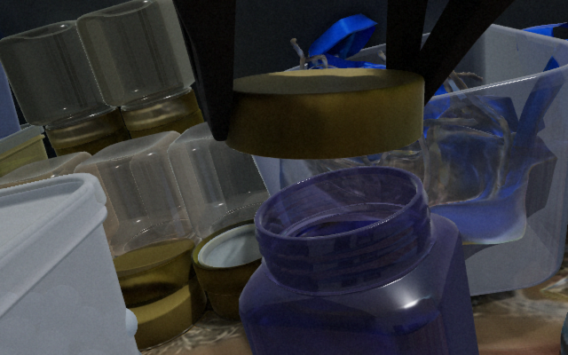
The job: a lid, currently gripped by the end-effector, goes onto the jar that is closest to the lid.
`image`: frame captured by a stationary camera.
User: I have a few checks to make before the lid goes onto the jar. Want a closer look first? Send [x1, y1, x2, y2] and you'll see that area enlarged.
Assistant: [160, 20, 470, 330]
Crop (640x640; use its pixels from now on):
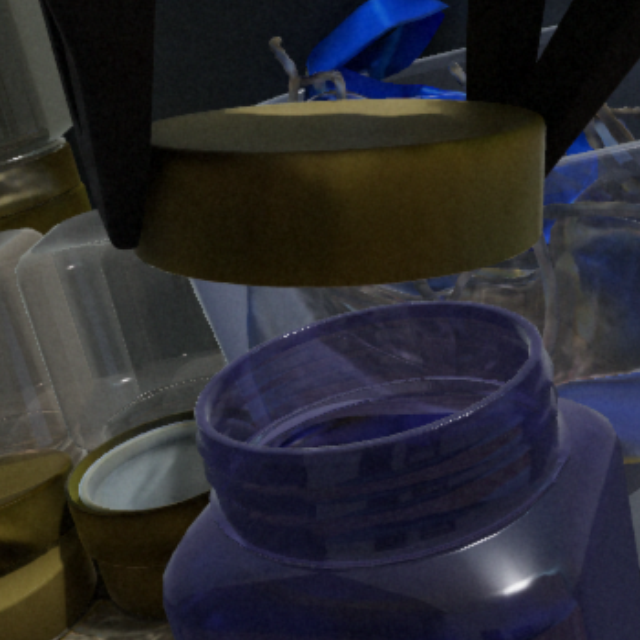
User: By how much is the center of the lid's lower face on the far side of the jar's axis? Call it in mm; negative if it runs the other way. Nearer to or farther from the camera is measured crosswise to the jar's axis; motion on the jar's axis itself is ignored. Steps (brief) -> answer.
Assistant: Bottom at (333, 231), jar at (362, 366)
Gap along the axis ≈ 20.8 mm
Pushed straight on, it lands at (364, 364)
Its miss has a component of 1.1 px farther from the camera
Scale that way ≈ 2.55 px/mm
Offset = 1.1 / 2.55 = 0.4 mm
=> 0.4
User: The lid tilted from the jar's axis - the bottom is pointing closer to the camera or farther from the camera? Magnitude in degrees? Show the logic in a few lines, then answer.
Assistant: Bottom at (333, 231)
10 mm back along its center line: (330, 161)
If it were straight, that would be at (316, 163)
The difference has a component of 0.3 px farther from the camera
At about 1.32 px/mm, that's 0.3 / 1.32 = 0.2 mm
Its back end leans asin(0.2 / 10) = 1° that way, so its bottom points closer to the camera
=> closer, 1°
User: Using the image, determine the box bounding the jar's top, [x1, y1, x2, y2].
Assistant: [194, 299, 541, 452]
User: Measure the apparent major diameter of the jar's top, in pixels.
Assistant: 357 px
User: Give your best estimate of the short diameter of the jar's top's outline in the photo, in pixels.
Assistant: 136 px
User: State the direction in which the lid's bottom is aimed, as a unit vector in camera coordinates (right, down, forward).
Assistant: [0.05, 0.95, 0.31]
